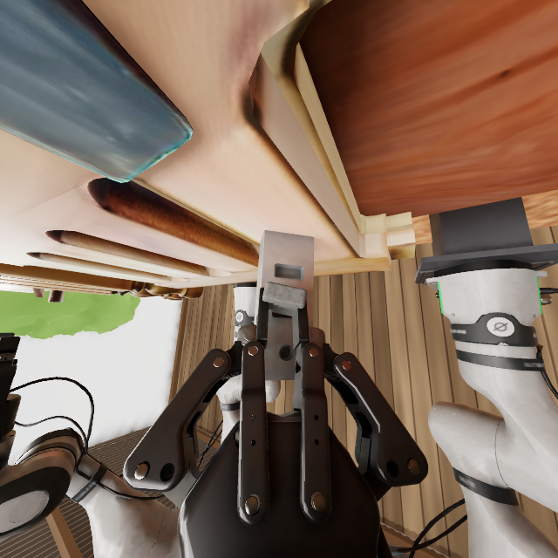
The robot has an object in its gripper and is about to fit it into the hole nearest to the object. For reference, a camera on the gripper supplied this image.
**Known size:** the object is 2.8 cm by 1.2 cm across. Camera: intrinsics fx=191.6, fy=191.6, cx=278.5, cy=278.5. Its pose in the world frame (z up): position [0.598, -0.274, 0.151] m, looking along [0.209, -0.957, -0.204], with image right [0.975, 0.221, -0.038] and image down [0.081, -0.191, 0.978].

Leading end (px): (279, 306)
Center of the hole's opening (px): (288, 310)
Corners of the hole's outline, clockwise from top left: (272, 301), (303, 304), (303, 318), (271, 317)
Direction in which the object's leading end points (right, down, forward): [-0.09, 0.34, 0.94]
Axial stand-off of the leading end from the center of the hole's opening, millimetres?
Unclear at this size: roughly 5 to 23 mm. A closer look would settle it.
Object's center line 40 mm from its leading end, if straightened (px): (293, 303)
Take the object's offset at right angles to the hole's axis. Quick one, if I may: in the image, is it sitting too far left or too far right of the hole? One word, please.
left
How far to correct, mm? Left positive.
-10.3 mm
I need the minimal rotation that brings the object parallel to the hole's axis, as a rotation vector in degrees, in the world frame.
[8, 0, -8]
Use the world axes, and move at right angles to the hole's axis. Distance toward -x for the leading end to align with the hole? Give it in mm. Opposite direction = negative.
-10.4
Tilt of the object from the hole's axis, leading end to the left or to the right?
Right
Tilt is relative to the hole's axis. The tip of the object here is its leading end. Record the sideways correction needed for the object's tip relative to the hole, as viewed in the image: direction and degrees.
Left, 7°
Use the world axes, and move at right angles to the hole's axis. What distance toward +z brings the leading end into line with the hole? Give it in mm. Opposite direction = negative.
2.3
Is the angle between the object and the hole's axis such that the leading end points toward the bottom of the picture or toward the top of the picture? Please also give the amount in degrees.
Down, 8°
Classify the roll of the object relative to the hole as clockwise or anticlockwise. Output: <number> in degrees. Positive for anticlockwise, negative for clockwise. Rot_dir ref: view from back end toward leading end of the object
-10
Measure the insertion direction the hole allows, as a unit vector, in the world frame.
[0.00, -1.00, 0.00]
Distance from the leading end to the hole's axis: 10.7 mm
